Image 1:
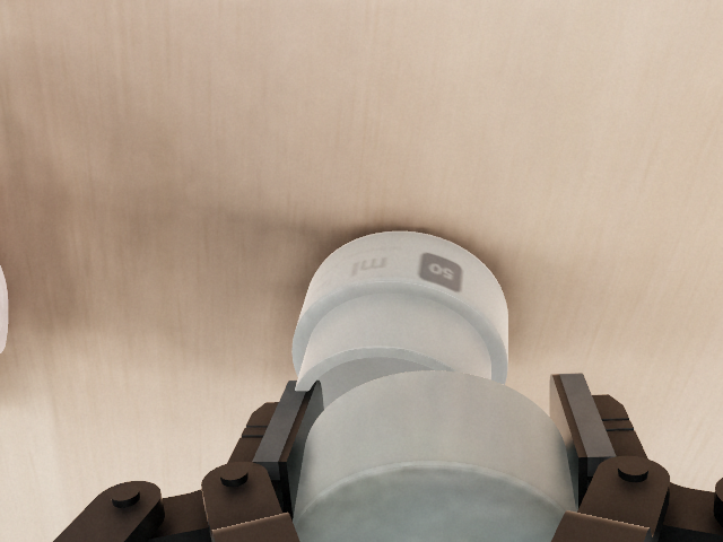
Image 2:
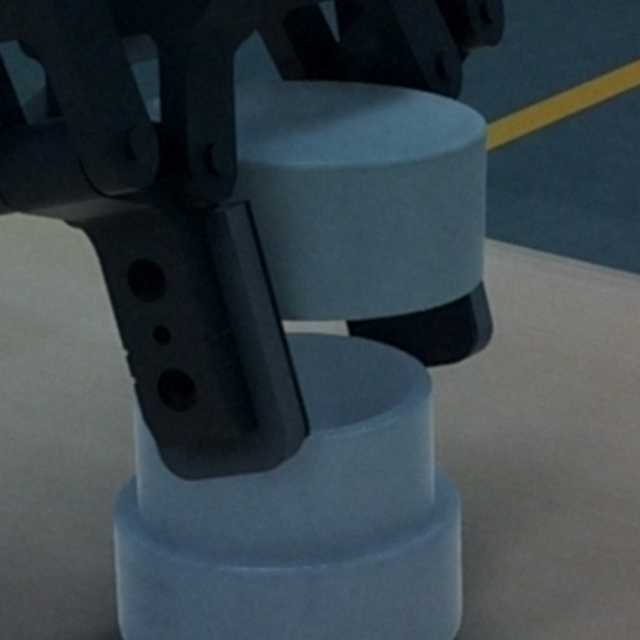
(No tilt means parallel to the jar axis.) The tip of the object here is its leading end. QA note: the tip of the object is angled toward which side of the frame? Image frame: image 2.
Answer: Left
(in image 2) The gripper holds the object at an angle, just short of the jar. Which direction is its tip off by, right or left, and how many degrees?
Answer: Left, 2 degrees
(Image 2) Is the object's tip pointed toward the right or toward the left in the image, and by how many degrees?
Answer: Toward the left, 2°
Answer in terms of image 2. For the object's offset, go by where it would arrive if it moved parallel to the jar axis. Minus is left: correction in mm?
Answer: -3.7 mm
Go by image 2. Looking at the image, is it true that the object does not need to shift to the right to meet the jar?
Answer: Yes
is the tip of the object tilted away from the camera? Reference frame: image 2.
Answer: no
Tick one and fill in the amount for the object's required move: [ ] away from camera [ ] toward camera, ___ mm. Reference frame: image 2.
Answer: Toward camera, 10.6 mm
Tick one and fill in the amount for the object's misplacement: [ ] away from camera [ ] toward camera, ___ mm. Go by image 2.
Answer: Away from camera, 10.6 mm
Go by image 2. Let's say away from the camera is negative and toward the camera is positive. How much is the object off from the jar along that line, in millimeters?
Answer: -10.6 mm
